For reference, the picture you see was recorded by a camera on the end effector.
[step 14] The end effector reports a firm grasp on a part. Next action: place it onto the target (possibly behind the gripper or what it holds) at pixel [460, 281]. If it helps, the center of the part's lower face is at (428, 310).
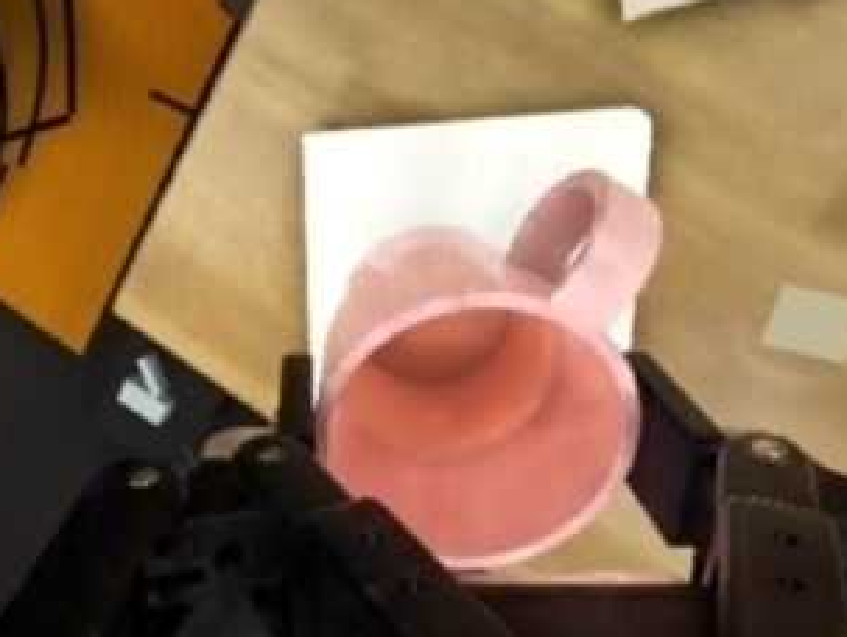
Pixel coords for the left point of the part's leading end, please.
(339, 313)

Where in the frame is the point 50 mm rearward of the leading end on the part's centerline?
(460, 404)

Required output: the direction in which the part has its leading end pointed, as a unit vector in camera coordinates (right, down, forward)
[0.03, -0.47, 0.88]

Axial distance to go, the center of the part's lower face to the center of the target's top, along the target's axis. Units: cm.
Can't tell exactly when looking along the axis: roughly 1.60 to 4.10 cm. A look from the side would settle it.

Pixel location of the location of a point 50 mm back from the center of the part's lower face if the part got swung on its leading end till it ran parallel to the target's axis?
(388, 368)

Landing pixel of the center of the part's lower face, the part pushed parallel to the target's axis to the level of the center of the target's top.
(445, 284)

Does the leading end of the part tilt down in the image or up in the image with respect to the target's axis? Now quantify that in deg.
Up, 8°

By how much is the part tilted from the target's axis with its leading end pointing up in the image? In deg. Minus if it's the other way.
8

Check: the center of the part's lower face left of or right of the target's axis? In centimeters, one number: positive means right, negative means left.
-0.42

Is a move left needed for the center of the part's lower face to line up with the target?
No

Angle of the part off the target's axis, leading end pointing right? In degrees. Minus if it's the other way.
-17

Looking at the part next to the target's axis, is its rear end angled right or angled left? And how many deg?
Right, 17°

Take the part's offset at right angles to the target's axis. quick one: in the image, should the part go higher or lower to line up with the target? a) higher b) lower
a
